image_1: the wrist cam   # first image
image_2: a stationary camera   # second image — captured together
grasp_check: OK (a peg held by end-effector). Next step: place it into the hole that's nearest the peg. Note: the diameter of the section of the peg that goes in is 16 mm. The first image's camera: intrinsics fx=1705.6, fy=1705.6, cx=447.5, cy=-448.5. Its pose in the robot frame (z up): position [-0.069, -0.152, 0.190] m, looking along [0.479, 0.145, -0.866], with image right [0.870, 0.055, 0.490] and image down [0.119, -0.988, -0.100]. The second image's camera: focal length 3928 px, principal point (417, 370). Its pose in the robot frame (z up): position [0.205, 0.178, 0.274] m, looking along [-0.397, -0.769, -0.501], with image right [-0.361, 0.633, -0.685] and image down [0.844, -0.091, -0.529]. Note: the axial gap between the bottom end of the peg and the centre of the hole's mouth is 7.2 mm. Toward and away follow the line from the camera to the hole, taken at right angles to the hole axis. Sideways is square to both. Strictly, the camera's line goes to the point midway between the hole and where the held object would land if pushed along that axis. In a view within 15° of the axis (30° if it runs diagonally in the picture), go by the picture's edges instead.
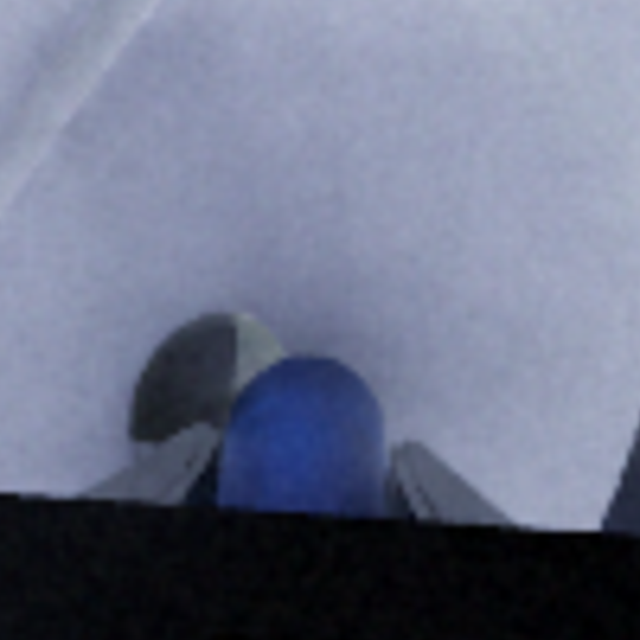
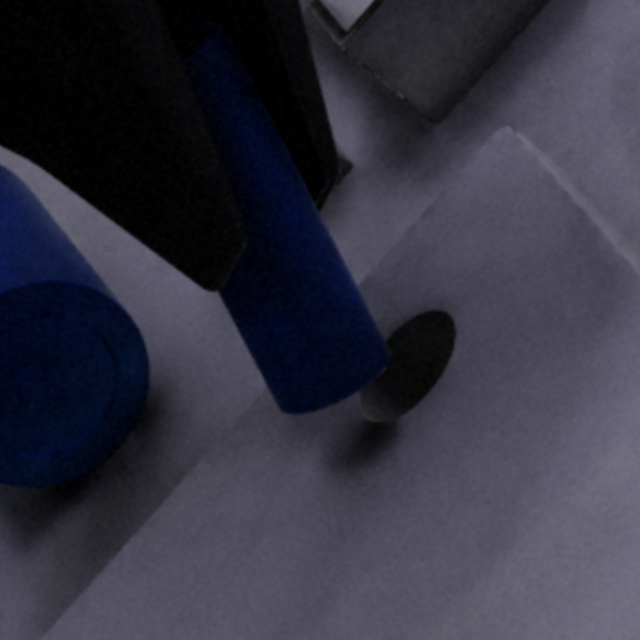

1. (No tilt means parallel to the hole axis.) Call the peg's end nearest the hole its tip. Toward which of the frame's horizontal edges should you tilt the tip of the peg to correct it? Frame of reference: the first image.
Toward the bottom edge
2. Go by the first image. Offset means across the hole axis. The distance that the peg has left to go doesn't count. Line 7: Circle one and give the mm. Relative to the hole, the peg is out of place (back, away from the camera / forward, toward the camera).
Back, away from the camera, 7 mm
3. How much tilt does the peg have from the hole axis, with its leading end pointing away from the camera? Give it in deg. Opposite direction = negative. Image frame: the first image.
22
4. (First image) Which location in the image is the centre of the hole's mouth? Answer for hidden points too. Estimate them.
(212, 402)
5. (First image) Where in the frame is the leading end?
(306, 439)
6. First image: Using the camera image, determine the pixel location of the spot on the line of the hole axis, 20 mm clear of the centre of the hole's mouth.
(293, 475)
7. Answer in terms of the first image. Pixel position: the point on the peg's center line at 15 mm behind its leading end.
(300, 497)
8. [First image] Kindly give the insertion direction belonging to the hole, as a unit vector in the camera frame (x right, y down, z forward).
[-0.49, 0.10, 0.87]
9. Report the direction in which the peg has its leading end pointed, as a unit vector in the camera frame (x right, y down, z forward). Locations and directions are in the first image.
[-0.05, 0.16, 0.99]
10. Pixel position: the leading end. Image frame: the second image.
(337, 384)
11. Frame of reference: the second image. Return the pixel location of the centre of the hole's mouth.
(406, 365)
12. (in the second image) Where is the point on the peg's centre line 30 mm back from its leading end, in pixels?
(232, 182)
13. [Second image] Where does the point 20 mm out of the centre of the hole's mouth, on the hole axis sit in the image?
(298, 282)
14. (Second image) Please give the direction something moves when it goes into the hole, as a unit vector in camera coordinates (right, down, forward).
[0.68, 0.53, 0.50]
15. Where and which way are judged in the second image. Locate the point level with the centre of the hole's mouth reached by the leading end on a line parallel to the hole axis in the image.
(376, 413)
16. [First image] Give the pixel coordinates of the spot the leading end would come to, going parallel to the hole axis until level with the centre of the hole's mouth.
(276, 415)
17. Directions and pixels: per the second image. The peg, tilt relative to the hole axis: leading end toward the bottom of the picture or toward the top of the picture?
Down
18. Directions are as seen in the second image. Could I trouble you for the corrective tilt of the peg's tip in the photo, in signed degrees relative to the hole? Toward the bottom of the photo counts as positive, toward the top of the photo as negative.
-24°
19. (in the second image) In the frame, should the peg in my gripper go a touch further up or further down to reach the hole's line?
up
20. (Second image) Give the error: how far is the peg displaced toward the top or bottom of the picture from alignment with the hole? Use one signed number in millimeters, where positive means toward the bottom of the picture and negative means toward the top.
+7 mm
